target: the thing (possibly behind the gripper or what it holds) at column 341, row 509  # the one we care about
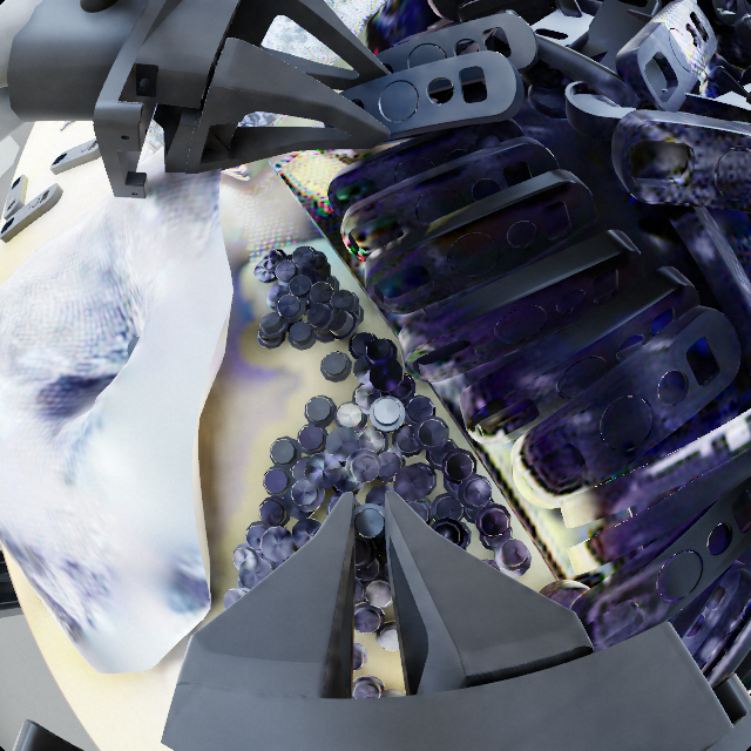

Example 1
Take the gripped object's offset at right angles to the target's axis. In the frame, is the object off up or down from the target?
down
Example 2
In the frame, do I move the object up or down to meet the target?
up
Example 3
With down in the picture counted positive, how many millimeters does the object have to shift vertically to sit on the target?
-4.0 mm
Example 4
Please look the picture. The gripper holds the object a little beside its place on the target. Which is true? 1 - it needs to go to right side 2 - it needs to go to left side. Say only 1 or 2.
2
